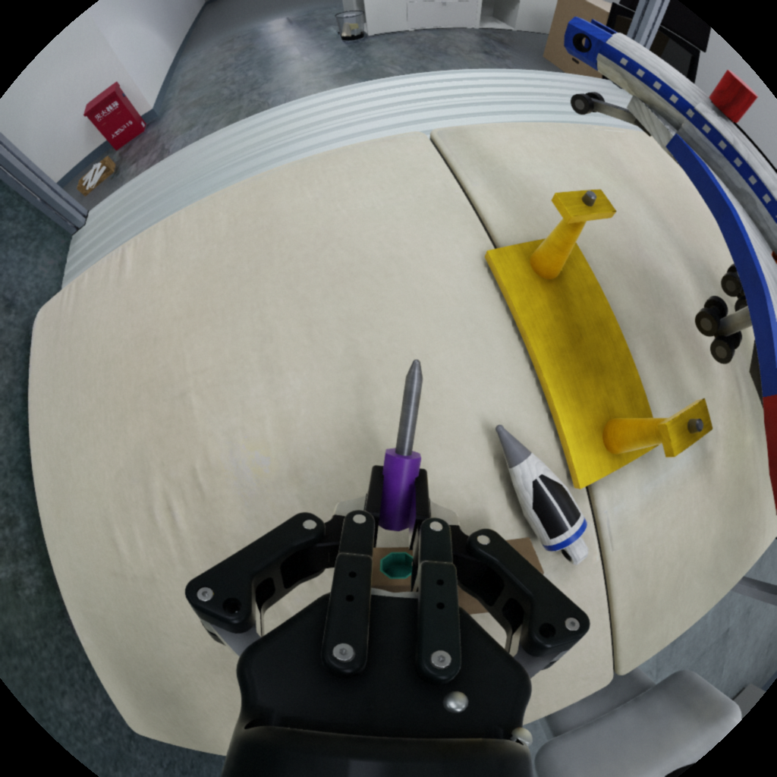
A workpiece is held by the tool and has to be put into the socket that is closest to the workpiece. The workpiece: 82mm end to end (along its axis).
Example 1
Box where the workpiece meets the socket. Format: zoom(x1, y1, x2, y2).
zoom(280, 440, 480, 640)
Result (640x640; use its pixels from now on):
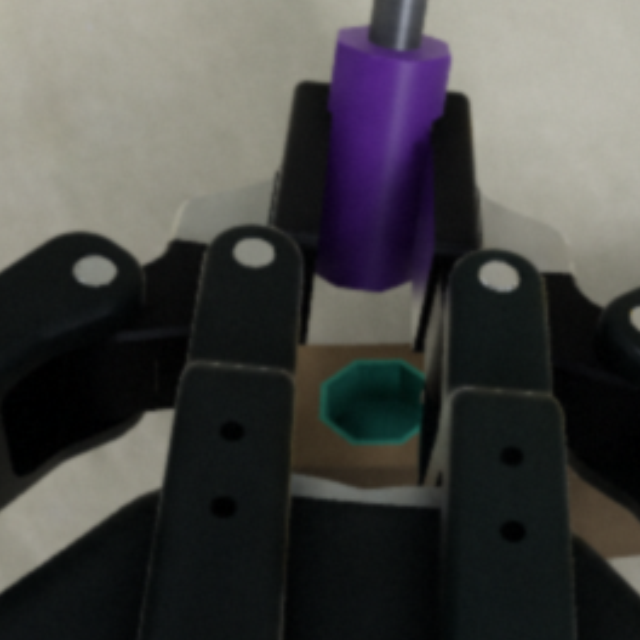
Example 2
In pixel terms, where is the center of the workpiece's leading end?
(359, 265)
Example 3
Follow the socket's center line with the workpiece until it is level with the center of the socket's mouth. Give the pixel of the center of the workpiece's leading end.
(366, 389)
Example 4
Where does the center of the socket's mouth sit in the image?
(378, 400)
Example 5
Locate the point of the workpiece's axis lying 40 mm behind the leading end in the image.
(396, 27)
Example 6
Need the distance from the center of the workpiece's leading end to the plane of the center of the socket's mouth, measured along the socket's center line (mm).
30.4 mm
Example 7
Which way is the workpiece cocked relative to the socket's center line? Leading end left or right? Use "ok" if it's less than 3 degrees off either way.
Left
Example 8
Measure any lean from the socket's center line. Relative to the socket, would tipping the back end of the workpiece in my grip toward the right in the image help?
No
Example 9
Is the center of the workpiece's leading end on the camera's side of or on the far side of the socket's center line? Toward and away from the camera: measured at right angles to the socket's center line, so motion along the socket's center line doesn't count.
Far side
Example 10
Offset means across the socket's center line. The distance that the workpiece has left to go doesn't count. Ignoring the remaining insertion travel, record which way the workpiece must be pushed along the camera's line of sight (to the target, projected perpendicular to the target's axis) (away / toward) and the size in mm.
Toward, 2.9 mm
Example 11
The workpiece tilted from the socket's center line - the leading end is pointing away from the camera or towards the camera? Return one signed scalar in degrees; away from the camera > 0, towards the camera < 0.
-14
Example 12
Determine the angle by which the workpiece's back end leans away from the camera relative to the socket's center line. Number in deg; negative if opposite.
14
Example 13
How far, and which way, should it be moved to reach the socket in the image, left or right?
1.9 mm right
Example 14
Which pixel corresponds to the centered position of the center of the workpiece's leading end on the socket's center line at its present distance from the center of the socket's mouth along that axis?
(372, 276)
